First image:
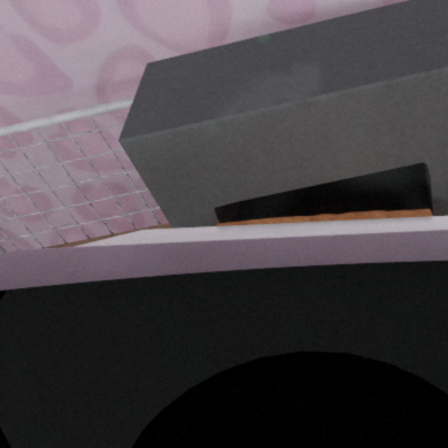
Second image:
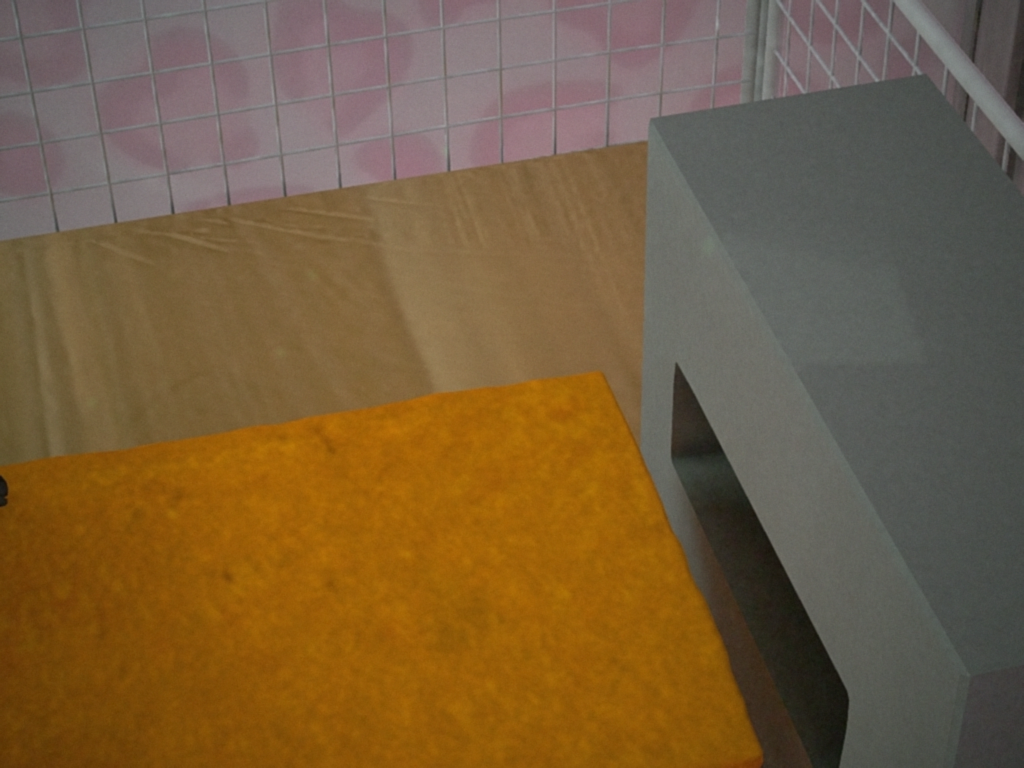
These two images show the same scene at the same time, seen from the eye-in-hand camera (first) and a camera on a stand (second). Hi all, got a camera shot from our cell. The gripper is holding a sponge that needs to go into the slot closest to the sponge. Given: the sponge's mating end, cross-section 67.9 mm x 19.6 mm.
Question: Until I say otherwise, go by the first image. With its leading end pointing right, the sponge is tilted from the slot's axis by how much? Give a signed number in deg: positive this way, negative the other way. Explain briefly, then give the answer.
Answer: Leading end at x=324, y=232
10 mm back along its center line: x=325, y=254
If it were straight, that would be at x=325, y=255
The difference has a component of 0.7 px right
At about 3.23 px/mm, that's 0.7 / 3.23 = 0.2 mm
Its tail end leans asin(0.2 / 10) = 1° that way, so its leading end points left
Answer: -1
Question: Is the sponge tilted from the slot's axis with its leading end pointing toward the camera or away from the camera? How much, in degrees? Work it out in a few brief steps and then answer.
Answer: If it were straight, the sponge would be seen about 46° from end-on
It's seen about 42° from end-on
Its tail end leans 46 - 42 = 4° toward the camera, so its leading end points away from the camera
Answer: away, 4°
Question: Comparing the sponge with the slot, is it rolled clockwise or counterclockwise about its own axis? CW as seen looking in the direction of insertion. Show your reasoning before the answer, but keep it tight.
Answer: Across its leading end, its midline runs from x=220, y=238 to x=428, y=227
Matched to the slot, that would run from x=226, y=253 to x=427, y=210
So it's rolled about 12° clockwise
Answer: clockwise
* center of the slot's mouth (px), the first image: x=325, y=210
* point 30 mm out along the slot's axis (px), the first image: x=325, y=279
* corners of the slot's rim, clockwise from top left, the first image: x=210, y=205, x=426, y=161, x=437, y=214, x=235, y=252
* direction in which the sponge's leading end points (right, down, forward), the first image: [-0.05, -0.65, 0.76]
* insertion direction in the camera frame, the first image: [-0.03, -0.70, 0.72]
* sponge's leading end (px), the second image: x=679, y=580
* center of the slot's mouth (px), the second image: x=749, y=568
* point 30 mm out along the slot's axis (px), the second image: x=547, y=609
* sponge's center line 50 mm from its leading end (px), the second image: x=336, y=646
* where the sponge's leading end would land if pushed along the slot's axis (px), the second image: x=749, y=566
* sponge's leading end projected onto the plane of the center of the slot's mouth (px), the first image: x=324, y=210
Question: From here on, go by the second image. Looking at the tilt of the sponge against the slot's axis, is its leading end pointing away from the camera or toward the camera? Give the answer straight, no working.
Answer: away
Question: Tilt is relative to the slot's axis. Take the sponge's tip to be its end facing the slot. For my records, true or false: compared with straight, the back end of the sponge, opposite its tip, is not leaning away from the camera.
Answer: True
